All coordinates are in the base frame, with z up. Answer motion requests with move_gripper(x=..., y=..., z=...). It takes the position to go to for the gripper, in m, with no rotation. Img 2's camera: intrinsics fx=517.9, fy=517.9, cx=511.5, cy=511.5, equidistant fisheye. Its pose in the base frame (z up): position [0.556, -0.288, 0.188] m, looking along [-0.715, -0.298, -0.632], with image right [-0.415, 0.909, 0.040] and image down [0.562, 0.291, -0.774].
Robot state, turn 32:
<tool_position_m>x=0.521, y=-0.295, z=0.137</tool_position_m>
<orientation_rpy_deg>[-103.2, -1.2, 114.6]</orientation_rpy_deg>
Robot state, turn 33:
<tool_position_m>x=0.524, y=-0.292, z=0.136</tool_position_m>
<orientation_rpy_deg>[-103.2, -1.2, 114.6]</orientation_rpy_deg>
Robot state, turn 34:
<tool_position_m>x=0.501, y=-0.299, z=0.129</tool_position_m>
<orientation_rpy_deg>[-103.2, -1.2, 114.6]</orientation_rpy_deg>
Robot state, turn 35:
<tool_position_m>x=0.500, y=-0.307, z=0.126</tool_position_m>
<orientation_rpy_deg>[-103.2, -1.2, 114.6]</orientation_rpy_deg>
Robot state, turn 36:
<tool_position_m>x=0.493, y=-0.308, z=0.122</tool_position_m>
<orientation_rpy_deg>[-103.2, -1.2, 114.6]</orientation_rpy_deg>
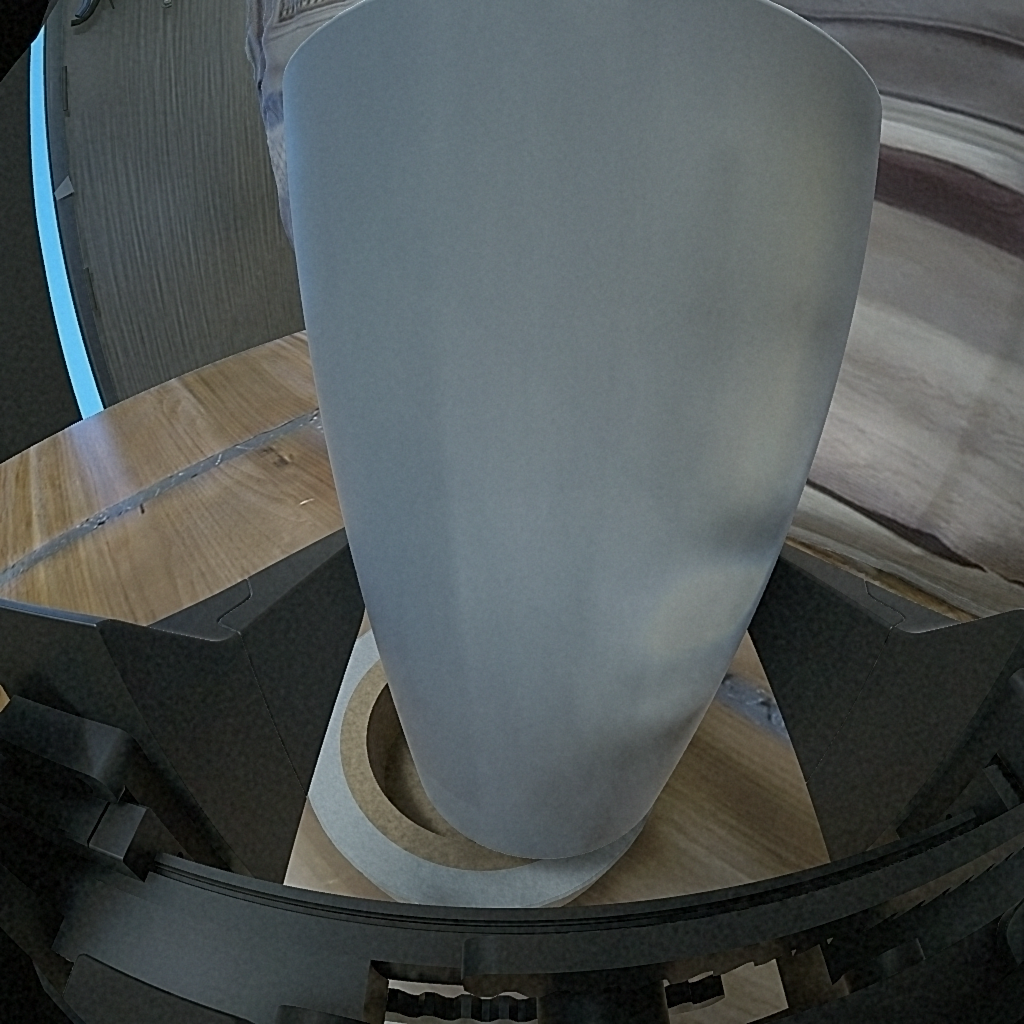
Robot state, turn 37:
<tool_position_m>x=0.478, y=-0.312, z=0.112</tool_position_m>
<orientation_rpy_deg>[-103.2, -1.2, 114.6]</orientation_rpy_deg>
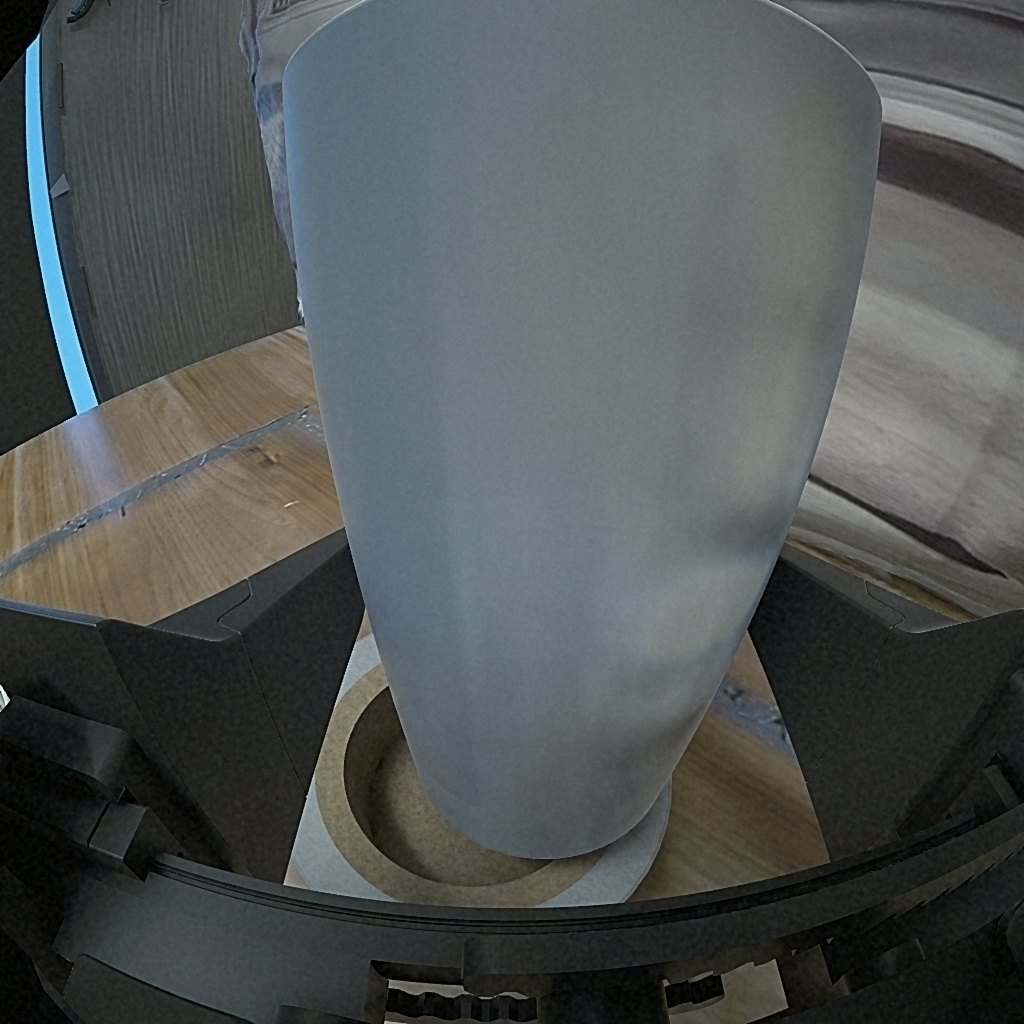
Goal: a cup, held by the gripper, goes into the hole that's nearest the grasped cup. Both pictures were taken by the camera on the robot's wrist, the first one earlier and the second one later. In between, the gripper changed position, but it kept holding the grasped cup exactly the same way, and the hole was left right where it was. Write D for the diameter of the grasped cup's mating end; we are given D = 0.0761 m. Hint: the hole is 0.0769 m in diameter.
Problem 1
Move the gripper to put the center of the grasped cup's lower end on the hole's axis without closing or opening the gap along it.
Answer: move_gripper(x=0.488, y=-0.330, z=0.112)

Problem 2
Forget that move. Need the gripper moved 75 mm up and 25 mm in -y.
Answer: move_gripper(x=0.478, y=-0.337, z=0.187)

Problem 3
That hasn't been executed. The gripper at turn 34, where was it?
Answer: x=0.501, y=-0.299, z=0.129
